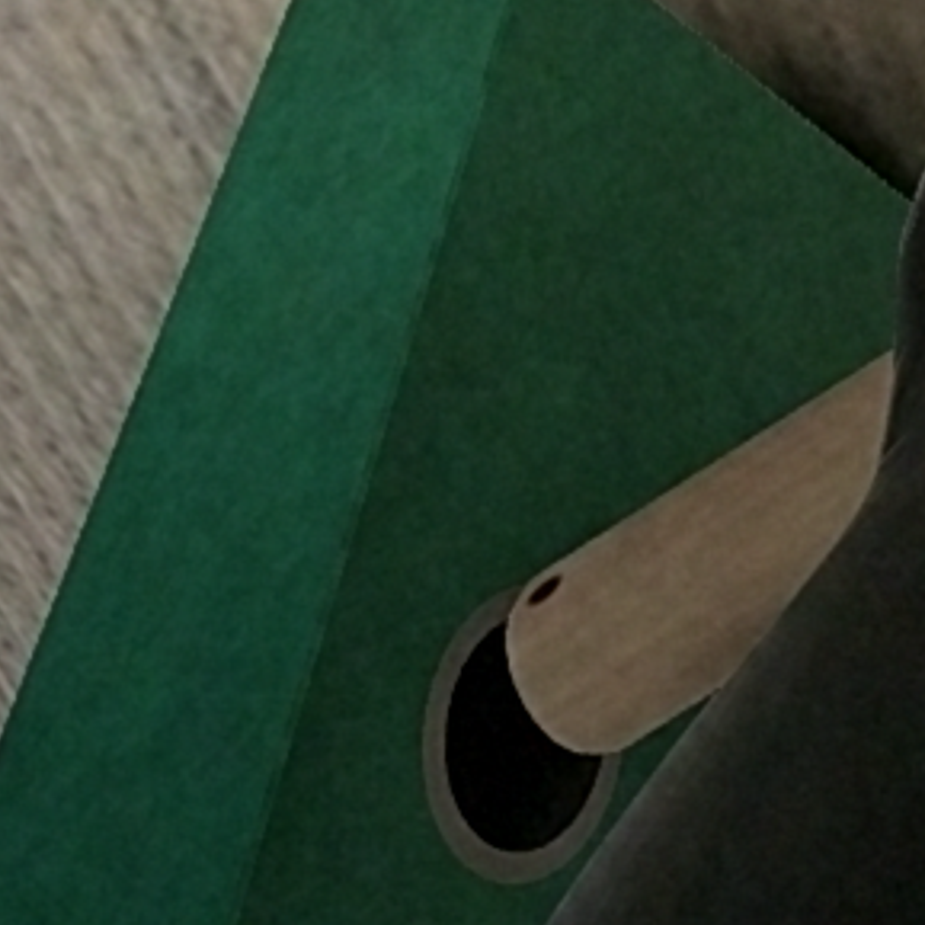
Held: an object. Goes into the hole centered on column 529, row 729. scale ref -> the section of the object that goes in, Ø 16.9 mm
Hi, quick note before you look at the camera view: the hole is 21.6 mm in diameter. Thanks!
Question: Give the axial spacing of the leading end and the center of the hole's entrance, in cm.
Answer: 2.1 cm
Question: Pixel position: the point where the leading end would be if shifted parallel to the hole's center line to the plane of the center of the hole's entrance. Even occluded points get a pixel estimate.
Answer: [376, 718]
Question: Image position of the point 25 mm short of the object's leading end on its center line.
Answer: [802, 519]
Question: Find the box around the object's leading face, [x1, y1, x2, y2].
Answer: [497, 584, 627, 762]
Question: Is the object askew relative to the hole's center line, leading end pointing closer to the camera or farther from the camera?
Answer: Closer
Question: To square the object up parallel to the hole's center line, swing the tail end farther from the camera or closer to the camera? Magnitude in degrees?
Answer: Closer, 6°
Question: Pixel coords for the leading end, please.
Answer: [564, 671]
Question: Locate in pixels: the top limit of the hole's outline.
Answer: [523, 613]
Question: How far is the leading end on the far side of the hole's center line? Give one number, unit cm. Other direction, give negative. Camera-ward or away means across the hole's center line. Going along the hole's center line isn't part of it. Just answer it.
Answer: -1.9
